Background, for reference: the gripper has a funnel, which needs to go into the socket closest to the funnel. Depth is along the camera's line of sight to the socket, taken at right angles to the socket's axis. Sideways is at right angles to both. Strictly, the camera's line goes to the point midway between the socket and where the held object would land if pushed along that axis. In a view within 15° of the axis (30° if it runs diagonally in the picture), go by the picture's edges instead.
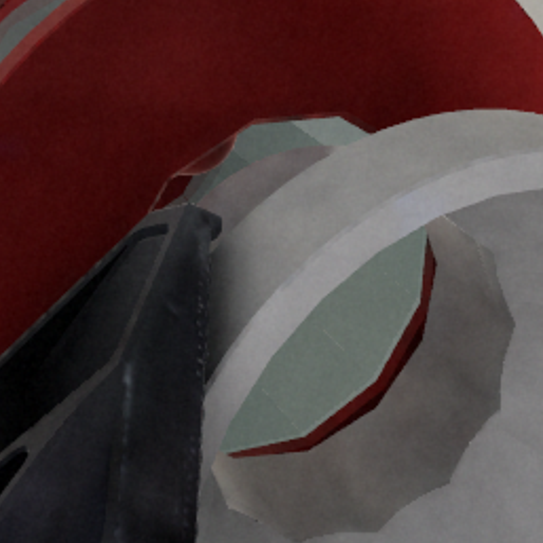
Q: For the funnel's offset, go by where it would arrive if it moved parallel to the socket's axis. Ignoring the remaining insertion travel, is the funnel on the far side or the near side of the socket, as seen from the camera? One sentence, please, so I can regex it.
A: It is on the near side.
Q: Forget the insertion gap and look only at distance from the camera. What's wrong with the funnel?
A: Too close to the camera.
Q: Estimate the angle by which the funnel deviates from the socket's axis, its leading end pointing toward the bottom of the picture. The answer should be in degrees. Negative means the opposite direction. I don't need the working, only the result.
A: -1
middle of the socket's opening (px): [286, 296]
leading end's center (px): [297, 307]
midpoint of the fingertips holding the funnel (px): [448, 385]
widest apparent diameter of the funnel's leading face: 356 px
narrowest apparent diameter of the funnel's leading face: 282 px
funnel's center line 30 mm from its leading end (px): [441, 453]
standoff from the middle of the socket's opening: 8 mm
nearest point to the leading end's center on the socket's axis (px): [316, 325]
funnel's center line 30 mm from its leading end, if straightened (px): [448, 452]
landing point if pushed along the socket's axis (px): [267, 278]
